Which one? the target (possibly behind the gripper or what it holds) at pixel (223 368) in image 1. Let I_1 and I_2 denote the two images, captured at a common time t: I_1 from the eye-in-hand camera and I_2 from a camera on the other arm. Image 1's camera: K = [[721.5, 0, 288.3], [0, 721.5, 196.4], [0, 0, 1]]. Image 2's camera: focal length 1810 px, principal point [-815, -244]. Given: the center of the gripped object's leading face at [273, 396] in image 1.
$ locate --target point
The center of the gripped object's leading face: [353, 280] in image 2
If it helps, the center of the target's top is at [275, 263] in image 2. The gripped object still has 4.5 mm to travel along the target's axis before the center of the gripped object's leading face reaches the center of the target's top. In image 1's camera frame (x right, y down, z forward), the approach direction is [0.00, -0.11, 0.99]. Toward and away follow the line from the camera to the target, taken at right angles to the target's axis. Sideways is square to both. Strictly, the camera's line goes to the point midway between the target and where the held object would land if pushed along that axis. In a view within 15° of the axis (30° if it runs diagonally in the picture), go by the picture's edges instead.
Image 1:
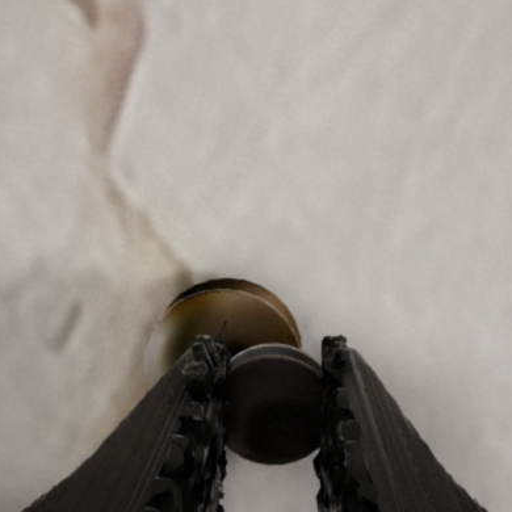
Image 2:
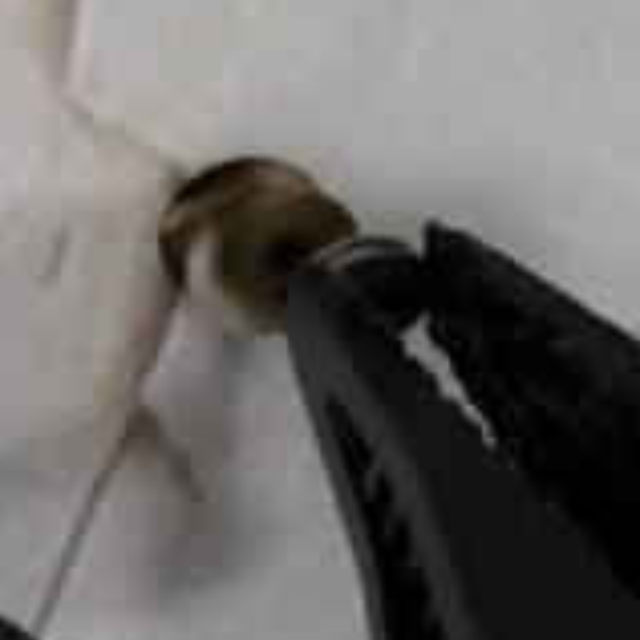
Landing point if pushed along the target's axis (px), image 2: [333, 261]

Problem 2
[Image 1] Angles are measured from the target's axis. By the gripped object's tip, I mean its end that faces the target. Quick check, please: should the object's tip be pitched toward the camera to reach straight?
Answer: No

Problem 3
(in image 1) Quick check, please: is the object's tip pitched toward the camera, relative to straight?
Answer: Yes

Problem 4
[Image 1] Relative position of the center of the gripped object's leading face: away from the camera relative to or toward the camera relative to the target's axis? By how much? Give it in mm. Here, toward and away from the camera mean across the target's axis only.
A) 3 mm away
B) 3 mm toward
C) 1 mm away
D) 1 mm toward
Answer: C

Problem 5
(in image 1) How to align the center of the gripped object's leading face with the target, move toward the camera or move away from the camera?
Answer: Toward
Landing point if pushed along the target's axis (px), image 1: [274, 384]
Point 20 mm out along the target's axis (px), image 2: [366, 351]
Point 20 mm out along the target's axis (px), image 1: [208, 425]

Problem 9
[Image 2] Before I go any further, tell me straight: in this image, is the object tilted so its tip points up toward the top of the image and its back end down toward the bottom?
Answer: Yes

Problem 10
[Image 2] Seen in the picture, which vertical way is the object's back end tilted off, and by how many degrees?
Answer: Down, 5.3°
